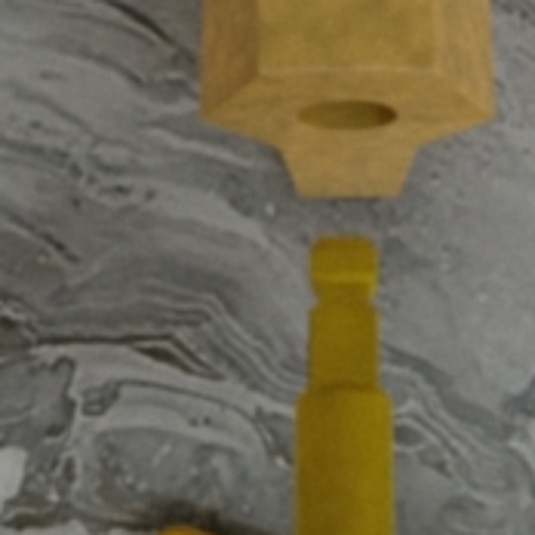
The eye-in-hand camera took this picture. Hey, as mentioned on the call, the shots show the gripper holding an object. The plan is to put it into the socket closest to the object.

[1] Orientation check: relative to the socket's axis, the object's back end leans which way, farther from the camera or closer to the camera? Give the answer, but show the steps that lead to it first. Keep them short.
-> If it were straight, the object would be seen about 82° from end-on
It's seen about 66° from end-on
Its back end leans 82 - 66 = 16° closer to the camera, so its leading end points farther from the camera
Answer: closer

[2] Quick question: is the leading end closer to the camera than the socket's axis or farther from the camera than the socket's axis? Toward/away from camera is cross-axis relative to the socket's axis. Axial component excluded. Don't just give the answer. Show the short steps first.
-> Leading end at (343, 245), socket at (347, 116)
Gap along the axis ≈ 21.1 mm
Pushed straight in, it lands at (342, 93)
Its miss has a component of 22.3 px closer to the camera
Scale that way ≈ 2.2 px/mm
Offset = 22.3 / 2.2 = 10.1 mm
Answer: closer
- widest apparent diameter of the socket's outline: 101 px
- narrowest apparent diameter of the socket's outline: 30 px
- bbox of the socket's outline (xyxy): [297, 100, 398, 130]
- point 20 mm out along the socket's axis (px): (348, 247)
